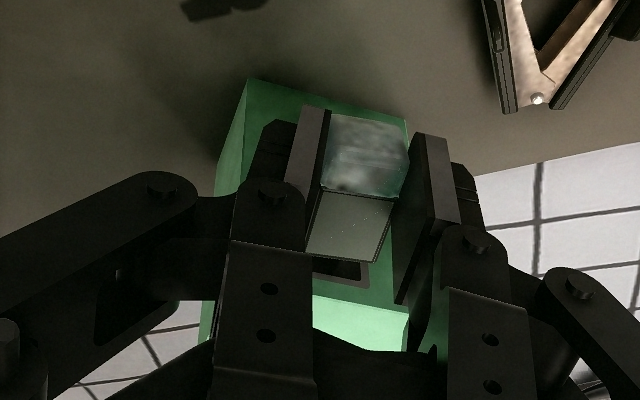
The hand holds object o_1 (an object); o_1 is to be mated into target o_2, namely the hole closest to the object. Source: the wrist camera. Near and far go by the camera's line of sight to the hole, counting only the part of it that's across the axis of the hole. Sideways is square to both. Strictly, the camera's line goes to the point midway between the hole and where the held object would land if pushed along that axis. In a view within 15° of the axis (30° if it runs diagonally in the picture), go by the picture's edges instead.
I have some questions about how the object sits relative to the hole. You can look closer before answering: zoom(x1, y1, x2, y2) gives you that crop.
zoom(180, 80, 450, 350)
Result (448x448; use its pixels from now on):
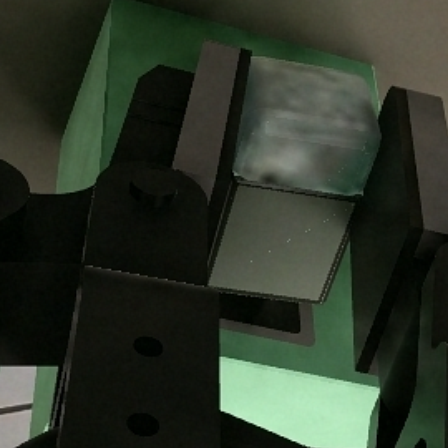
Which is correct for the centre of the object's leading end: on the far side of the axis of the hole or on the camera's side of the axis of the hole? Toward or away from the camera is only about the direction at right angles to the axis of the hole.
camera's side
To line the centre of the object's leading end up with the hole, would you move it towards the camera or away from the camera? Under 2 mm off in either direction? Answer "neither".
neither
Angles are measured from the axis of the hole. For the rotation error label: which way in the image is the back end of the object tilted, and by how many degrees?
Left, 9°
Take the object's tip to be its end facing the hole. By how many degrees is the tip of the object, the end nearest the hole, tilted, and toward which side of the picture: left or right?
9° to the right
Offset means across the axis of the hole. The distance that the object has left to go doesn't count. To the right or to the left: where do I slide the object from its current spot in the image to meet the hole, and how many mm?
To the left, 2.6 mm
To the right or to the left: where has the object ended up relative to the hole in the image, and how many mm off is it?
To the right, 2.6 mm
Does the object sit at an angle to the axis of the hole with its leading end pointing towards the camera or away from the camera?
towards
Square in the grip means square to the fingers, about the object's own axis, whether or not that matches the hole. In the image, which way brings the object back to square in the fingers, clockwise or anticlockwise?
clockwise
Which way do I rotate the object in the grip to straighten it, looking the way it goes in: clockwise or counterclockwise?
clockwise
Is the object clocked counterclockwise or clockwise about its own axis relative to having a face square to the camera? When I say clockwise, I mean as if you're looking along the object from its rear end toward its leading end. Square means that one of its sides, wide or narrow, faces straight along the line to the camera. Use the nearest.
counterclockwise
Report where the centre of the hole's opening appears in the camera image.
(232, 272)
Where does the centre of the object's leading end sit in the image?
(257, 262)
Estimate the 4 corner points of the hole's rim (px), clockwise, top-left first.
(166, 212), (294, 241), (301, 334), (164, 306)
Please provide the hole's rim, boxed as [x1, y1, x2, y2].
[164, 212, 301, 334]
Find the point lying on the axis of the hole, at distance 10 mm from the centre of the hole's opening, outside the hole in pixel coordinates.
(254, 231)
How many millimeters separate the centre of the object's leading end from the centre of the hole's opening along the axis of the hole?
6.0 mm
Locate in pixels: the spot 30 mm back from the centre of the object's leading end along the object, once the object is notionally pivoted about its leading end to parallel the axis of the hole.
(334, 125)
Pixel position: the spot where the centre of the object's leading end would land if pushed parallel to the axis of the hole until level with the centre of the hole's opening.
(243, 286)
